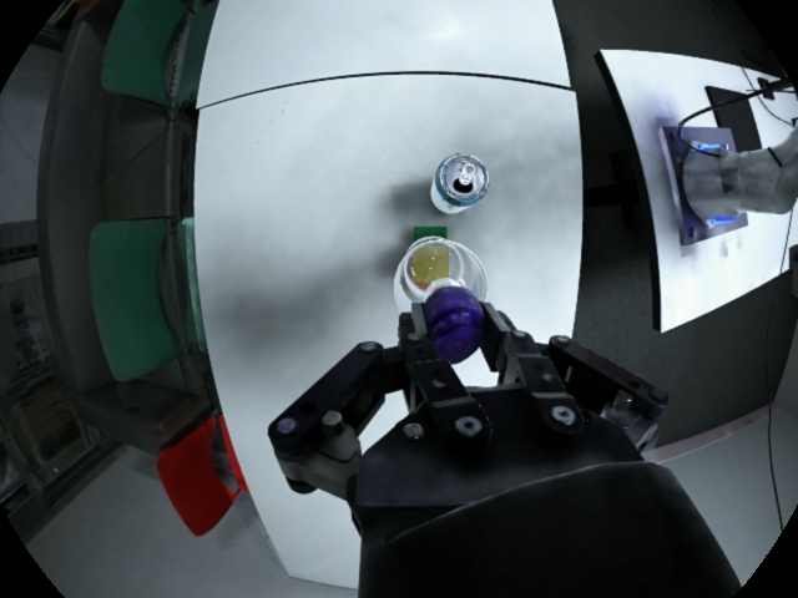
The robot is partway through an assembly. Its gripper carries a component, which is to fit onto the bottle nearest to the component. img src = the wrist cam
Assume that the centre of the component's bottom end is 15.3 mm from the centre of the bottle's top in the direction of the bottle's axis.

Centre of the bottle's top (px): (446, 304)
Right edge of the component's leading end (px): (479, 310)
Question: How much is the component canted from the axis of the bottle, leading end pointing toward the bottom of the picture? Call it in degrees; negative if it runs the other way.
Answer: -20
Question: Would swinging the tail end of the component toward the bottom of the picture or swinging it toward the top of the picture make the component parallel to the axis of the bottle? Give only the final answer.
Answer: Up
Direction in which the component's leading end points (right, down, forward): [-0.01, -0.55, 0.84]
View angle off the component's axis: 37°
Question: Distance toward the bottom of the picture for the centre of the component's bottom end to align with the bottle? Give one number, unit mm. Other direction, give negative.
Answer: 0.1
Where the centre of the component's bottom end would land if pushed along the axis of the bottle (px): (448, 304)
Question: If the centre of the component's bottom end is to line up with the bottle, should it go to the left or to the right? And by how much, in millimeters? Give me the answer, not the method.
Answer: 1.0 mm left
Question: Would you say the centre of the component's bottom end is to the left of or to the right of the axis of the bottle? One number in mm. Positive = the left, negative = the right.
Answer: -1.0
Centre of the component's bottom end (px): (450, 311)
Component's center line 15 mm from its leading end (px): (455, 328)
